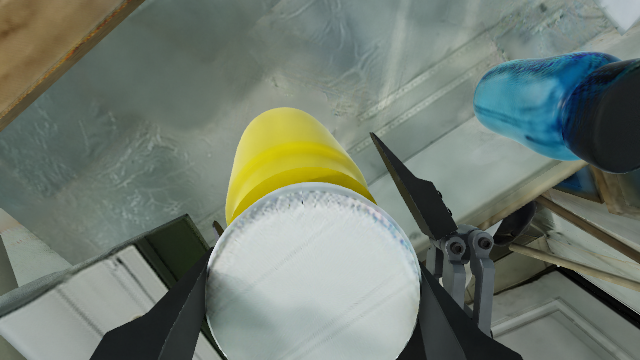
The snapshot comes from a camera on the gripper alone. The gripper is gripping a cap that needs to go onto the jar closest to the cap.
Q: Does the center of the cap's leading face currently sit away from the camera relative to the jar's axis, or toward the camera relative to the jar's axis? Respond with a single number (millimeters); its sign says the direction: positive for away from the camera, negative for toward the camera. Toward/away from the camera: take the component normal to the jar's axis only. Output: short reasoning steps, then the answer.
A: Leading end at (313, 272), jar at (308, 241)
Gap along the axis ≈ 11.2 mm
Pushed straight on, it lands at (308, 253)
Its miss has a component of 10.8 px away from the camera
Scale that way ≈ 2.51 px/mm
Offset = 10.8 / 2.51 = 4.3 mm
Final answer: +4.3
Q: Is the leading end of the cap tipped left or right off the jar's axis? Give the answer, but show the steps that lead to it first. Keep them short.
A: Leading end at (313, 272)
10 mm back along its center line: (314, 285)
If it were straight, that would be at (318, 293)
The difference has a component of 2.5 px left
At about 3.52 px/mm, that's 2.5 / 3.52 = 0.7 mm
Its back end leans asin(0.7 / 10) = 4° that way, so its leading end points right
Final answer: right
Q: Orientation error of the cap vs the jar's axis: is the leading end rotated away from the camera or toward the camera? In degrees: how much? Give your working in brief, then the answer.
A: If it were straight, the cap would be seen about 36° from end-on
It's seen about 21° from end-on
Its back end leans 36 - 21 = 15° toward the camera, so its leading end points away from the camera
Final answer: away, 15 deg
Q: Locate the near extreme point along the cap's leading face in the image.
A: (291, 184)
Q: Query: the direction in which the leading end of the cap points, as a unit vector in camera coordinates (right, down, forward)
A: [-0.04, -0.10, 0.99]
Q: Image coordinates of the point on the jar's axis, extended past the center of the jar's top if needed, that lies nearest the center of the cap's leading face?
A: (313, 260)
